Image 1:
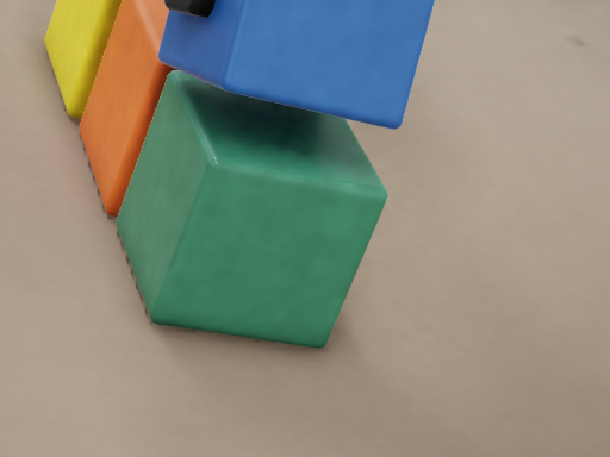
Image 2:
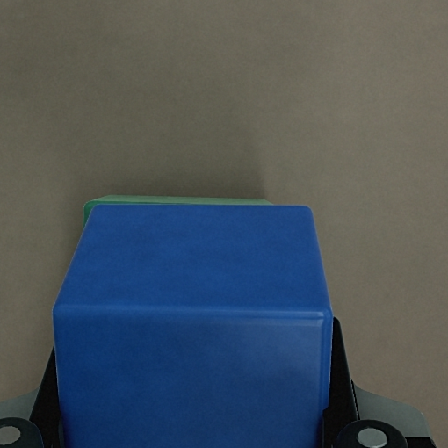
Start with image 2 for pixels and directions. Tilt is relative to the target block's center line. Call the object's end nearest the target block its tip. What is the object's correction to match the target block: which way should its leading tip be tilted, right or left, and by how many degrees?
Left, 2 degrees
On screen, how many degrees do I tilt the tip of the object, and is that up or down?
20°, down
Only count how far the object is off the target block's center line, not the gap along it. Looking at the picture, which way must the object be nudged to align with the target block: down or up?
Down
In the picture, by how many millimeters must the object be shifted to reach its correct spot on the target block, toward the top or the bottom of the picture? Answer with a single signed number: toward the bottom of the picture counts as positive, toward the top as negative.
+2.7 mm
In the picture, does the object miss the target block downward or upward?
It misses upward in the picture.
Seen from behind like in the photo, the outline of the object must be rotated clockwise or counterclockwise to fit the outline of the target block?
clockwise
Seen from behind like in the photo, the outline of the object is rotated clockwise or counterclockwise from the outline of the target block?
counterclockwise
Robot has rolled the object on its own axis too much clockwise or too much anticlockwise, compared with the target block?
anticlockwise
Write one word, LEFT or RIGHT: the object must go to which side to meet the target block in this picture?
LEFT
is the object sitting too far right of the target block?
yes
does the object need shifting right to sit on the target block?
no
